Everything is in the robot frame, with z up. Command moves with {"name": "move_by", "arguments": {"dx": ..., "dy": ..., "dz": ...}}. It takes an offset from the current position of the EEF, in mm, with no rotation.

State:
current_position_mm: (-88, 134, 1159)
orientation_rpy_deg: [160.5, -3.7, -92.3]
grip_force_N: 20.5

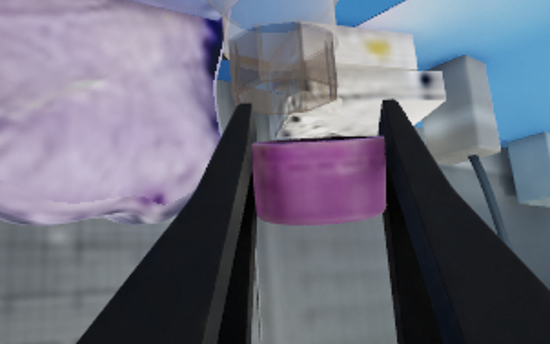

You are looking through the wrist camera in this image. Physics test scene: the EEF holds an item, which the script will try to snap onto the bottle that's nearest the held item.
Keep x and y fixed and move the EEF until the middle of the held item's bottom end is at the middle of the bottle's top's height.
{"name": "move_by", "arguments": {"dx": 0, "dy": 0, "dz": -9}}
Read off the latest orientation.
[160.5, -3.7, -92.3]
